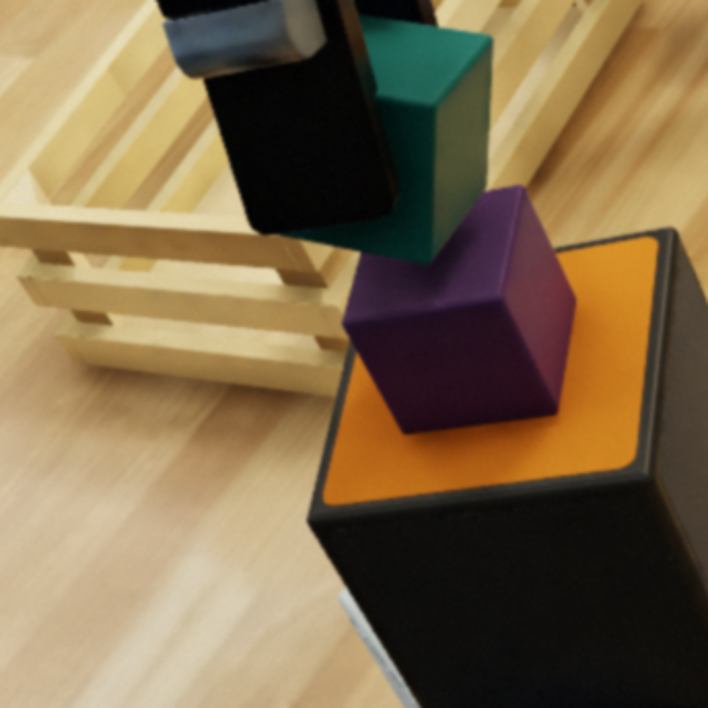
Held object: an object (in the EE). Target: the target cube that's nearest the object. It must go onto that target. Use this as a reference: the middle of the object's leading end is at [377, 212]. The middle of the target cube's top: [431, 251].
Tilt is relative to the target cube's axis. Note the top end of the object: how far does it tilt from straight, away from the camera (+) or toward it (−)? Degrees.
4°

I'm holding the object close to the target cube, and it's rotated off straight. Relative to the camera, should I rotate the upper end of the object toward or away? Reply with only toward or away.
toward

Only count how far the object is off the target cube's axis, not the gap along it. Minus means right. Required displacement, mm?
-4.4 mm

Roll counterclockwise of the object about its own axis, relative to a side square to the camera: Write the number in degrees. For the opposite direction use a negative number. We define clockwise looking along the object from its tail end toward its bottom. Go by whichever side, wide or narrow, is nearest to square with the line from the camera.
-21

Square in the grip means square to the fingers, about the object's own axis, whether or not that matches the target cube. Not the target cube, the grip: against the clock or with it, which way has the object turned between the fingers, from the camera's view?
with

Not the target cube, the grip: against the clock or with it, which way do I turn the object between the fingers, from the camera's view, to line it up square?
against

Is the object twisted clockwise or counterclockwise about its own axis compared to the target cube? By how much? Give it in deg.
8° clockwise

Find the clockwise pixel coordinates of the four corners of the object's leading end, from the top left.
[329, 160], [488, 189], [429, 268], [263, 235]

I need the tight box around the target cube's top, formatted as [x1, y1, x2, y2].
[337, 180, 525, 324]

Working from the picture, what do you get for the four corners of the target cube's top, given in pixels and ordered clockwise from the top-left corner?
[368, 209], [525, 180], [501, 298], [337, 324]

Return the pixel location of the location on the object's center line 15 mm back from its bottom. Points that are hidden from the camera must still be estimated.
[378, 119]

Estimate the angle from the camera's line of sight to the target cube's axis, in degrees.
53

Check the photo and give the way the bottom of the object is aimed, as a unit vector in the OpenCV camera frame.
[0.06, 0.86, 0.50]

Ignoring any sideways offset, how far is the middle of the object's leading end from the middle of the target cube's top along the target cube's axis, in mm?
10.5 mm

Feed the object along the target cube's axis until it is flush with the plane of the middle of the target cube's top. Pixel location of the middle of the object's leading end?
[404, 263]
